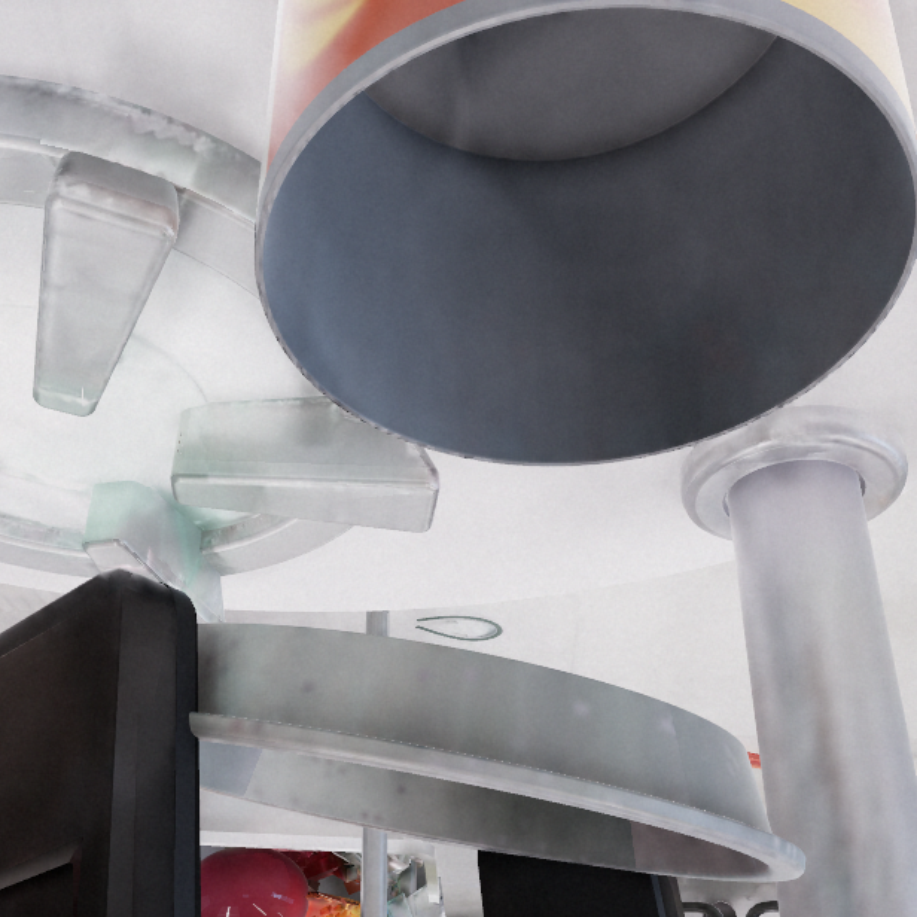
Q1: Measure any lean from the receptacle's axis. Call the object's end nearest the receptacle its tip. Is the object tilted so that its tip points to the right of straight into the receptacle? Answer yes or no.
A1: yes

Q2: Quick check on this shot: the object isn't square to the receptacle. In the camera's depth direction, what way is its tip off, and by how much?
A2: Toward the camera, 11°

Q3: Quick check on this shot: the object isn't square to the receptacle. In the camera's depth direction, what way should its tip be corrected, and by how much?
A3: Away from the camera, 11°

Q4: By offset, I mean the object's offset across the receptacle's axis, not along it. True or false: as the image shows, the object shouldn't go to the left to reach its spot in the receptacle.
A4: True

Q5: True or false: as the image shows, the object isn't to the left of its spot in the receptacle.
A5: False

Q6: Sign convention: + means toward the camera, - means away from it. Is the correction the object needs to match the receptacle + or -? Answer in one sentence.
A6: The correction is +.
